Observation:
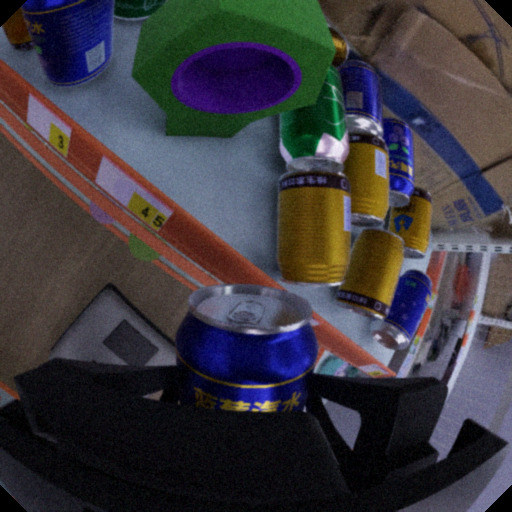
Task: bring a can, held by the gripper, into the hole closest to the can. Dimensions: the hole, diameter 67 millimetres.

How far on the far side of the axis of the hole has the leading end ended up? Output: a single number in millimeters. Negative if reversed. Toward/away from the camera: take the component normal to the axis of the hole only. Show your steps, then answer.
Leading end at (250, 300), hole at (236, 85)
Gap along the axis ≈ 116.4 mm
Pushed straight in, it lands at (232, 61)
Its miss has a component of 23.2 px to the near side
Scale that way ≈ 1.04 px/mm
Offset = 23.2 / 1.04 = 22.3 mm
Answer: -22.3

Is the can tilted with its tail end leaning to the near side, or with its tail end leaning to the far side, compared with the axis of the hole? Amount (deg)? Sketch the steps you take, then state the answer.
If it were straight, the can would be seen about 107° from end-on
It's seen about 109° from end-on
Its tail end leans 109 - 107 = 2° to the far side, so its leading end points to the near side
Answer: 2 deg to the far side

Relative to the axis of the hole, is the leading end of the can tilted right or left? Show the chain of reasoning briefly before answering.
Leading end at (250, 300)
50 mm back along its center line: (242, 388)
If it were straight, that would be at (259, 390)
The difference has a component of 16.6 px left
At about 1.94 px/mm, that's 16.6 / 1.94 = 8.6 mm
Its tail end leans asin(8.6 / 50) = 10° that way, so its leading end points right
Answer: Right

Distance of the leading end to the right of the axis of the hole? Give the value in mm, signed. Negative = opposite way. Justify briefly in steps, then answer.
Leading end at (250, 300), hole at (236, 85)
Gap along the axis ≈ 116.4 mm
Pushed straight in, it lands at (232, 61)
Its miss has a component of 2.7 px left
Scale that way ≈ 1.87 px/mm
Offset = 2.7 / 1.87 = 1.4 mm
Answer: -1.4
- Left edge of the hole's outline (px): (179, 92)
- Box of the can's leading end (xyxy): [187, 283, 313, 327]
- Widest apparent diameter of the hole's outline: 116 px
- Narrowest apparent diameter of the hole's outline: 63 px
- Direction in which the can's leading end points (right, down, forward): [0.09, -0.99, -0.14]
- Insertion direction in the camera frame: [-0.08, -0.99, -0.11]
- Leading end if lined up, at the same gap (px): (252, 287)
